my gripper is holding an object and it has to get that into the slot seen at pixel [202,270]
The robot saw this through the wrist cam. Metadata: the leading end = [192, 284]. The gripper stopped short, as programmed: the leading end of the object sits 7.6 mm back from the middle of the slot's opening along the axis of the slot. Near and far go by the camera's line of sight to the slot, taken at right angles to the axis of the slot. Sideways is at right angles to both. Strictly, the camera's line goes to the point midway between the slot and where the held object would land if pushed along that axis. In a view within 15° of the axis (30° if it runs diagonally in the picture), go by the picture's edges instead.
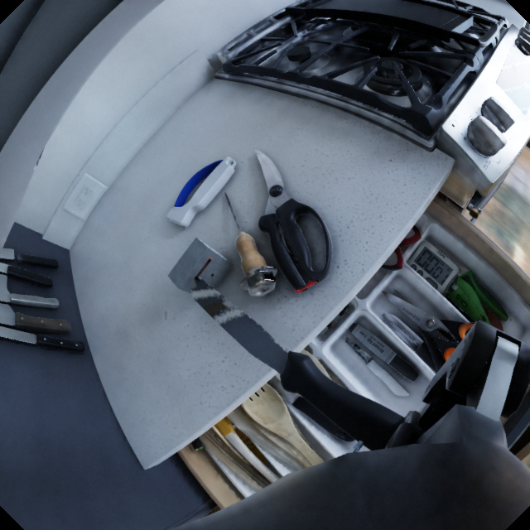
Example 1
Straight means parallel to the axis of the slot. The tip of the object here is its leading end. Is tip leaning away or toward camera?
away
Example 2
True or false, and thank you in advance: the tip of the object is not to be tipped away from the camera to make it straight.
True
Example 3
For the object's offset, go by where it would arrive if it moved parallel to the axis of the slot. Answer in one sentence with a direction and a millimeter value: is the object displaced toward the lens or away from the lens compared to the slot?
It is displaced 3.8 mm toward the lens.
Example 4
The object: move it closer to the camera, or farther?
Farther
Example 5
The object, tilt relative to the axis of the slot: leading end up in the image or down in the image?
Down
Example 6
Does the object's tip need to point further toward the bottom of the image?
No
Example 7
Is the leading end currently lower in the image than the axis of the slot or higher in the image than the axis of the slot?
Lower
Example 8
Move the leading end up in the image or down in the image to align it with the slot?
Up
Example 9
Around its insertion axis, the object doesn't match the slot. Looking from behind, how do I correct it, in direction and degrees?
Clockwise by 25°
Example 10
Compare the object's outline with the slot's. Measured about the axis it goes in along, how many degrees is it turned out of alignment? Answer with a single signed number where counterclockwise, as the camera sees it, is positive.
+25 degrees
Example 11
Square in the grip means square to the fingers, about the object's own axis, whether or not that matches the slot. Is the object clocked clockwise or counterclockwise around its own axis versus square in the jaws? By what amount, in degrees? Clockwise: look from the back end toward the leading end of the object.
Counterclockwise, 23°
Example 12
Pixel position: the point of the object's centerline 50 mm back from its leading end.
[215, 305]
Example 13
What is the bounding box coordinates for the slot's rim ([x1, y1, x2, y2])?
[192, 258, 211, 281]
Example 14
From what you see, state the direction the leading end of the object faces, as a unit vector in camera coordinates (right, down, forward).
[-0.67, -0.36, 0.65]
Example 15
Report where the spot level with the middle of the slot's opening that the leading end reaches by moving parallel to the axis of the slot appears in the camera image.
[188, 280]
